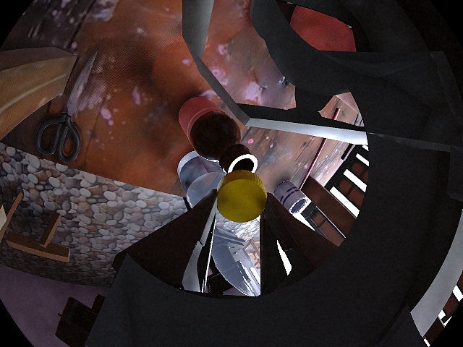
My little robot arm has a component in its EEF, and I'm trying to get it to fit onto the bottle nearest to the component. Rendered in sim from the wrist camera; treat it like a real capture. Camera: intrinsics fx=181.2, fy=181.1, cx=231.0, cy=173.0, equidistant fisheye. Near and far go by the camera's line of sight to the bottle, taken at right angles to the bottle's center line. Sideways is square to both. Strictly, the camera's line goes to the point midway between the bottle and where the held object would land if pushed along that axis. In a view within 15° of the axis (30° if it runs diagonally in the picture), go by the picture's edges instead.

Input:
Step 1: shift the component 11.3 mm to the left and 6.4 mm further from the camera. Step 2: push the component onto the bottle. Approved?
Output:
Not yet. That move goes the wrong way. Swing the component's tail end 11 degrees to the right and 31 degrees further from the camera, pivoting on its leading end. Move the component 11.3 mm to the right and 6.4 mm further from the camera. Then push it straight on.
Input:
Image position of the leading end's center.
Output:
(240, 192)
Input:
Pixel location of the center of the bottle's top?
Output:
(243, 168)
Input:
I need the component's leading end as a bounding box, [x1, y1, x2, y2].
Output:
[217, 169, 264, 212]
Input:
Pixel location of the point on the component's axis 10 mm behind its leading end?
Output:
(241, 199)
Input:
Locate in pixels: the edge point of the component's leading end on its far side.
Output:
(251, 209)
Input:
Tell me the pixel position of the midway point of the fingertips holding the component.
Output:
(240, 197)
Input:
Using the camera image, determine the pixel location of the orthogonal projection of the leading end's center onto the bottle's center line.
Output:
(257, 186)
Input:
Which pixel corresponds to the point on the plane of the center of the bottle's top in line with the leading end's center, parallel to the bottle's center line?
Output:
(227, 173)
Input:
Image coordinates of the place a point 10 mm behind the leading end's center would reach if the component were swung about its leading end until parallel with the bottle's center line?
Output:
(248, 202)
